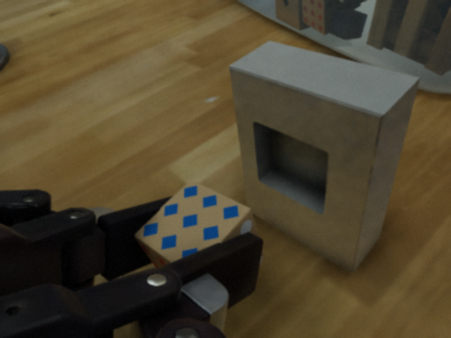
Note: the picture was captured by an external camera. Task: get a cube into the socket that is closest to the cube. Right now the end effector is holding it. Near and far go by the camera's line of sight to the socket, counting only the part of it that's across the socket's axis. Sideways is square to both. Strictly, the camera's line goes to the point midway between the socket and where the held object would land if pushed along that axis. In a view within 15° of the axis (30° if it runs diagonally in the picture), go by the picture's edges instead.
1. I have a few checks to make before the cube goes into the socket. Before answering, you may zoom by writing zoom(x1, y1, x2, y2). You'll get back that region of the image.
zoom(150, 60, 380, 290)
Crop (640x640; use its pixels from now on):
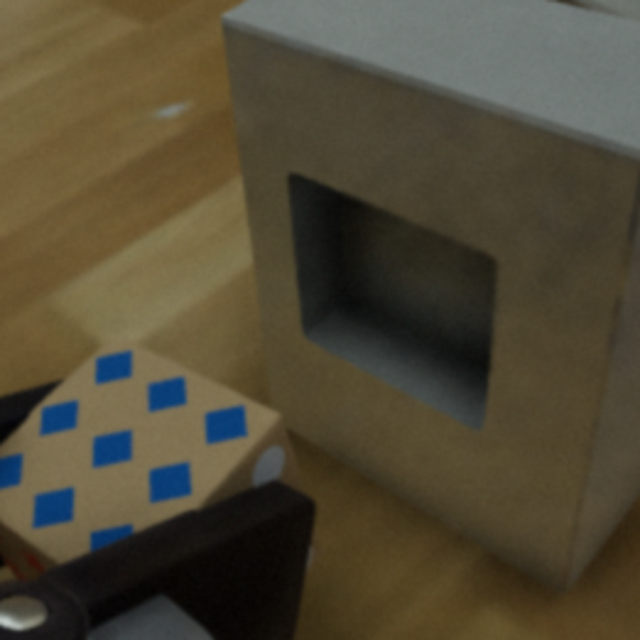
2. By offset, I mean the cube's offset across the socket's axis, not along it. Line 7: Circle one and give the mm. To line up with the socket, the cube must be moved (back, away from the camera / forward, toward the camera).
Forward, toward the camera, 9 mm
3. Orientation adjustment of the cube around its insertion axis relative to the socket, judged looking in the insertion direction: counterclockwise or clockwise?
clockwise
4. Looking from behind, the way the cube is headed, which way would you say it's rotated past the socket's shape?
Counterclockwise.
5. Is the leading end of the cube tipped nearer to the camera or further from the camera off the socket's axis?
Nearer
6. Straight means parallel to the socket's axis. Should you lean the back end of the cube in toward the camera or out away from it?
toward
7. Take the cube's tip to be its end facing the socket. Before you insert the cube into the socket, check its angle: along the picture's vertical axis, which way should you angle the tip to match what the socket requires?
Down
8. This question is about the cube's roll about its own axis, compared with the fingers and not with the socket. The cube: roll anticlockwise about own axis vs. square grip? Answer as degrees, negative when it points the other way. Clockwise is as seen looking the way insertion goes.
-0.6
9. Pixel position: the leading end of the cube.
(225, 440)
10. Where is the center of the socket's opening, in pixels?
(386, 303)
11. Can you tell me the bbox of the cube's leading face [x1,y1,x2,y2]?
[120, 326, 329, 553]
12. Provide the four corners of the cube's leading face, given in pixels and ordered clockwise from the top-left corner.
(120, 326), (285, 412), (329, 553), (179, 461)
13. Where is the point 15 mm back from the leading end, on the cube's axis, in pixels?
(150, 517)
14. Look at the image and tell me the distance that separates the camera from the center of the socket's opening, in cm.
14.7 cm
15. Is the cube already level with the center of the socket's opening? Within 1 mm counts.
No
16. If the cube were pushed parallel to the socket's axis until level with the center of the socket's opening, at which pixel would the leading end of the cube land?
(354, 321)
